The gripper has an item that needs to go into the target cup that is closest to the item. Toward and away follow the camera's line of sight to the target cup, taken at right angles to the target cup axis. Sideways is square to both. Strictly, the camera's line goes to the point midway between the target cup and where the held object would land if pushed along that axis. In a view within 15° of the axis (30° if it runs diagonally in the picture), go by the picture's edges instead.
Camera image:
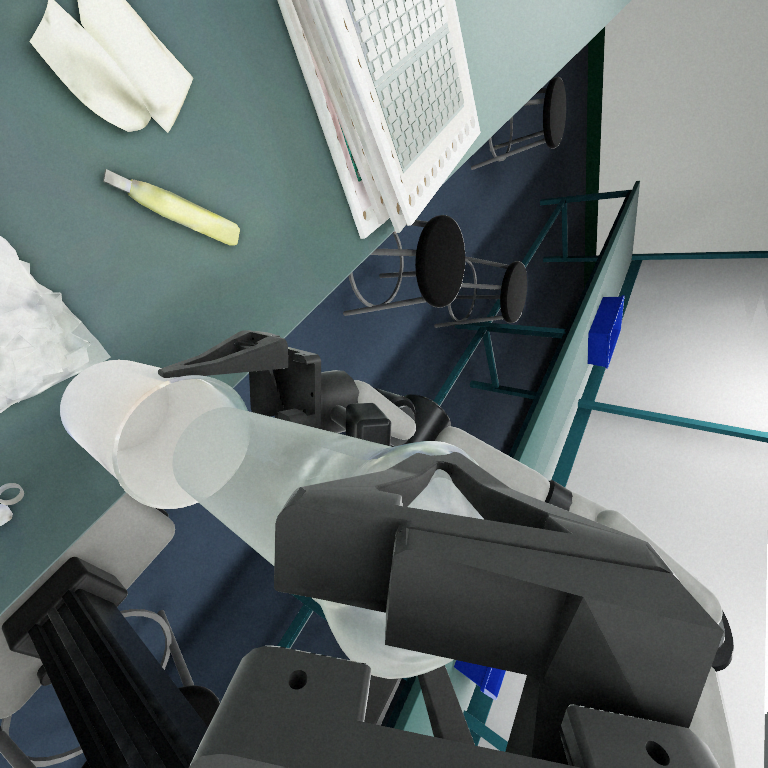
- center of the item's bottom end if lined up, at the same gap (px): [228, 461]
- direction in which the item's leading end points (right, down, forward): [-0.81, -0.18, 0.56]
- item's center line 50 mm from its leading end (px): [277, 480]
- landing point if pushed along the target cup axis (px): [182, 433]
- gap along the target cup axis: 43.4 mm
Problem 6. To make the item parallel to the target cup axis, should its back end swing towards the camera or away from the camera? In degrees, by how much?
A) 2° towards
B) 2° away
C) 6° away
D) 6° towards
A
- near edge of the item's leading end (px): [182, 432]
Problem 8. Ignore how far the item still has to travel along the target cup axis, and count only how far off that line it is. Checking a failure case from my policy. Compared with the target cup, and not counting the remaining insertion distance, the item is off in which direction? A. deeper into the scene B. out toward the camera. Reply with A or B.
B
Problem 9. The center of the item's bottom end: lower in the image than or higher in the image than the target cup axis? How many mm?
higher, 2.3 mm
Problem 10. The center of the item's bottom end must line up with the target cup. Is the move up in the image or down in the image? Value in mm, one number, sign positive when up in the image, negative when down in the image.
-2.3
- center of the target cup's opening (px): [191, 442]
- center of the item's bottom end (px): [219, 451]
